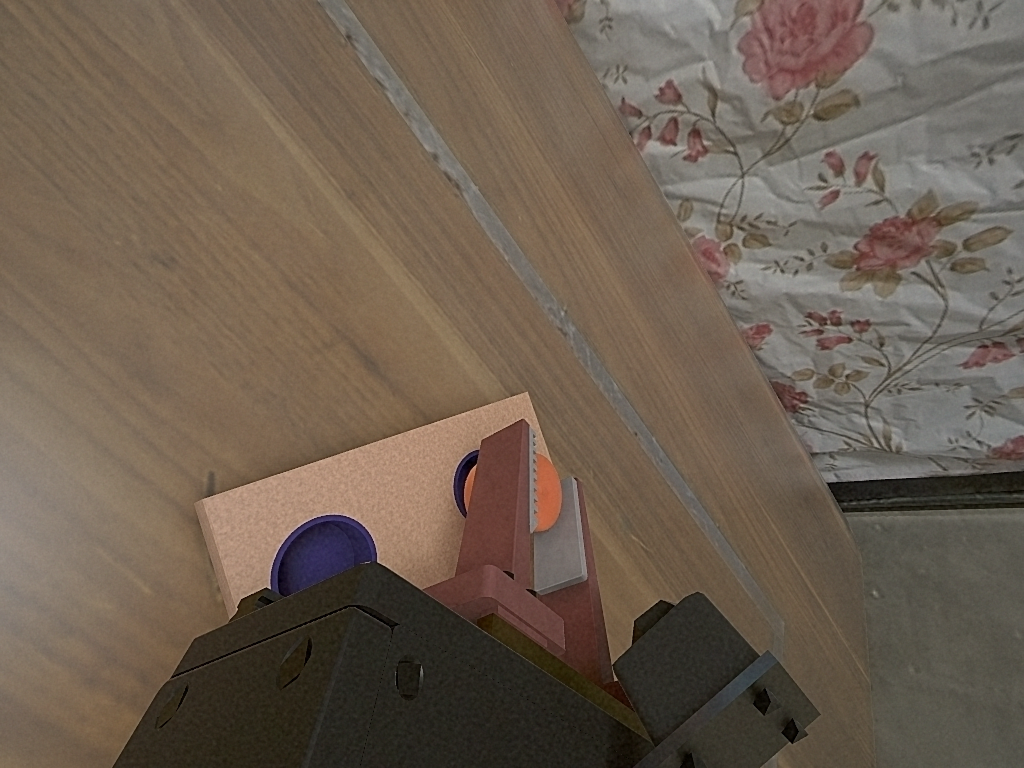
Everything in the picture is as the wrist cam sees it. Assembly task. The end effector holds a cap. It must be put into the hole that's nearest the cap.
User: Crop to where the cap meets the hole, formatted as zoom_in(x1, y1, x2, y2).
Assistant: zoom_in(380, 400, 580, 600)
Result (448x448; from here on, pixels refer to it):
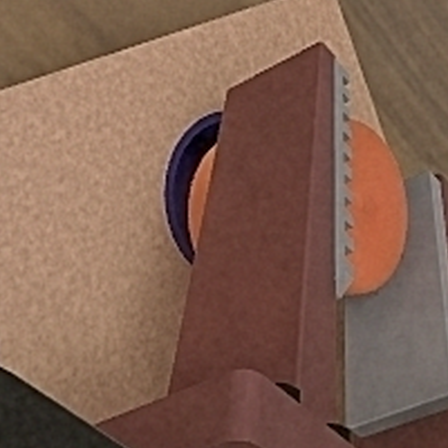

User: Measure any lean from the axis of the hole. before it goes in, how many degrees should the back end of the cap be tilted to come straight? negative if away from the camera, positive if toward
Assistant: +8.5°

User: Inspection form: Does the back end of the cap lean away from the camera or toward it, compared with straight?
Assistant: The back end leans 8.5° away from the camera.

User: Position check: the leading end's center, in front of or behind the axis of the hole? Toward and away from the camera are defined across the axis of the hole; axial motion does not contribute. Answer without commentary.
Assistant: in front

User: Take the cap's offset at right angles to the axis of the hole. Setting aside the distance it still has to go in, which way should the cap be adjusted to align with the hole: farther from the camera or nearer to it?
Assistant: Farther

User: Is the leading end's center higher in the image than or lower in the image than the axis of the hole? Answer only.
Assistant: lower

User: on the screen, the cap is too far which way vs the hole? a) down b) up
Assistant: a
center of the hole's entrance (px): (236, 195)
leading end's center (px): (246, 216)
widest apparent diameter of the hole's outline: 155 px
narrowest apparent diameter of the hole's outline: 119 px
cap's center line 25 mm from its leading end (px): (363, 202)
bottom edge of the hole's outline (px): (244, 274)
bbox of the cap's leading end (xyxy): [187, 136, 297, 301]

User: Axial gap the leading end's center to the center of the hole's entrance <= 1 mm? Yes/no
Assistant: no
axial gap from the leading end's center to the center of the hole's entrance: 11.0 mm
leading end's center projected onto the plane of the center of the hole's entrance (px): (208, 220)
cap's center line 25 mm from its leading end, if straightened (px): (347, 205)
